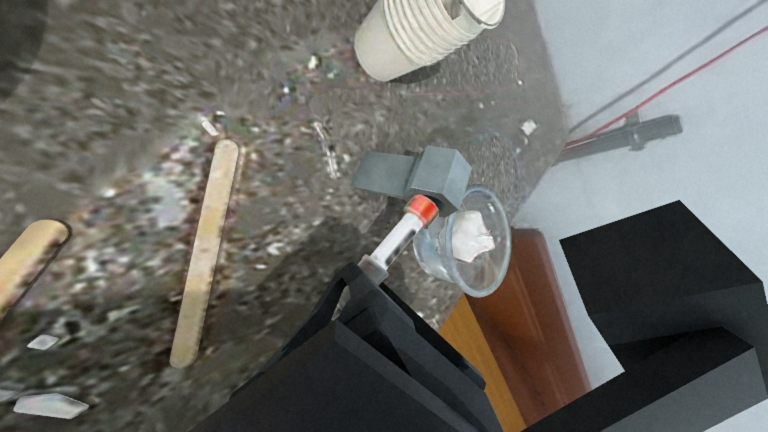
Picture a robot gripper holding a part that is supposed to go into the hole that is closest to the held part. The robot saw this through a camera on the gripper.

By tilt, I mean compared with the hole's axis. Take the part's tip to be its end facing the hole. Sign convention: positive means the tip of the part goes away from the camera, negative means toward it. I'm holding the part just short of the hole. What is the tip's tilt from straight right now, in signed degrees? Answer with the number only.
-3

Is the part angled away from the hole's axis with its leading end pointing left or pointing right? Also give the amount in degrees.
right, 19 degrees

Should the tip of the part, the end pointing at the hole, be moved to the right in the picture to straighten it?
No

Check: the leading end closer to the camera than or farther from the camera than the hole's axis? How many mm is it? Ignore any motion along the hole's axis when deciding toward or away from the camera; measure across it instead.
closer, 7.6 mm

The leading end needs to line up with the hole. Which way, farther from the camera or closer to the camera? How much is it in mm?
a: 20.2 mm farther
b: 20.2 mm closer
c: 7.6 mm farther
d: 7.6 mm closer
c
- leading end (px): (427, 203)
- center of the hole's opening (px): (429, 203)
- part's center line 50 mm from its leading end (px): (377, 264)
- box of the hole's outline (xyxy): [412, 194, 445, 212]
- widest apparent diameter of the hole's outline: 34 px
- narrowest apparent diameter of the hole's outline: 14 px
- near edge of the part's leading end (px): (429, 197)
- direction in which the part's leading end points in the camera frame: [0.64, -0.73, 0.23]
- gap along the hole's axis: 4.1 mm
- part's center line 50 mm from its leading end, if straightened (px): (401, 277)
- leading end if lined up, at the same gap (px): (427, 208)
